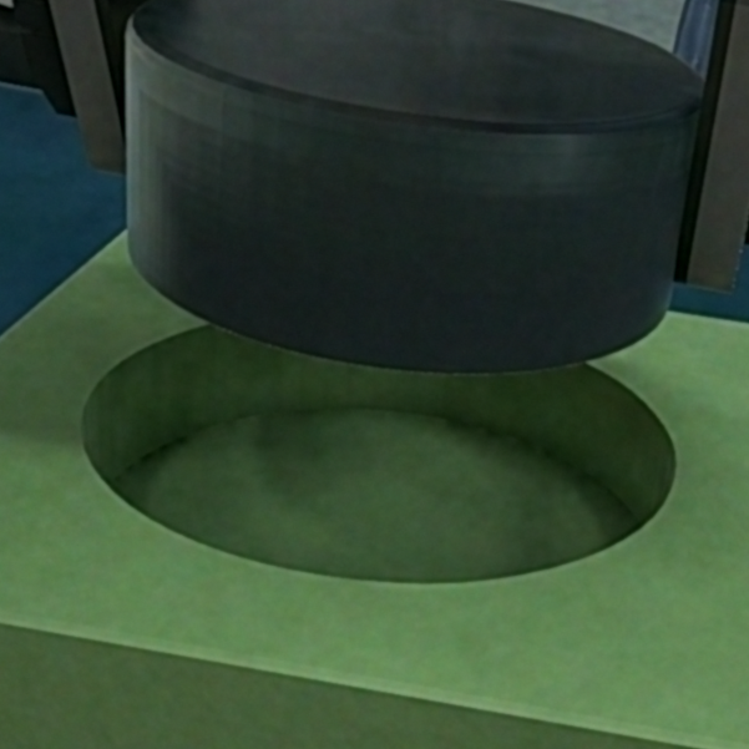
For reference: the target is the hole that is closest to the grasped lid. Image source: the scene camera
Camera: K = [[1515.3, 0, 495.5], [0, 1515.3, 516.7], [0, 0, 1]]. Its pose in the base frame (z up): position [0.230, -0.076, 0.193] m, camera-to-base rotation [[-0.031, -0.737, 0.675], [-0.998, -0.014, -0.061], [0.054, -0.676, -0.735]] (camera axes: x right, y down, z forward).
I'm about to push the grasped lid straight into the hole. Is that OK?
Not yet. Shift the grasped lid 8.4 mm towards the camera. Then slide it straight in.
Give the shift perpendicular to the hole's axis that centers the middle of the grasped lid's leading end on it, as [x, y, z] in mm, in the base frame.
[-8.0, 0.9, 2.6]
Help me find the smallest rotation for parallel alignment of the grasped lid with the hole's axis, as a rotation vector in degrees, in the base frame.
[-1, 0, 0]
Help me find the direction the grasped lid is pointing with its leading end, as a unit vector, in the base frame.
[-0.30, 0.09, -0.95]
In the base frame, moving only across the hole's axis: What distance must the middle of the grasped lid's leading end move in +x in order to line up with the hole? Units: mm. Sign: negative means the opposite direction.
-8.0
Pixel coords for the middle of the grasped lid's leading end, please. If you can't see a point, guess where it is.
(402, 259)
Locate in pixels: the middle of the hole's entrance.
(384, 423)
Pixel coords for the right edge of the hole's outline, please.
(675, 446)
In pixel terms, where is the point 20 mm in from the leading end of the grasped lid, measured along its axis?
(421, 82)
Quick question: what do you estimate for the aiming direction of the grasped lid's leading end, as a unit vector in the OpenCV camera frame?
[-0.13, 0.86, 0.49]
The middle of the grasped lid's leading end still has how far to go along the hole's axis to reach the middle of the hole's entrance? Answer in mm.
16.6 mm
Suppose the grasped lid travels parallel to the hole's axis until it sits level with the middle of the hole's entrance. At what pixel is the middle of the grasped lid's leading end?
(392, 392)
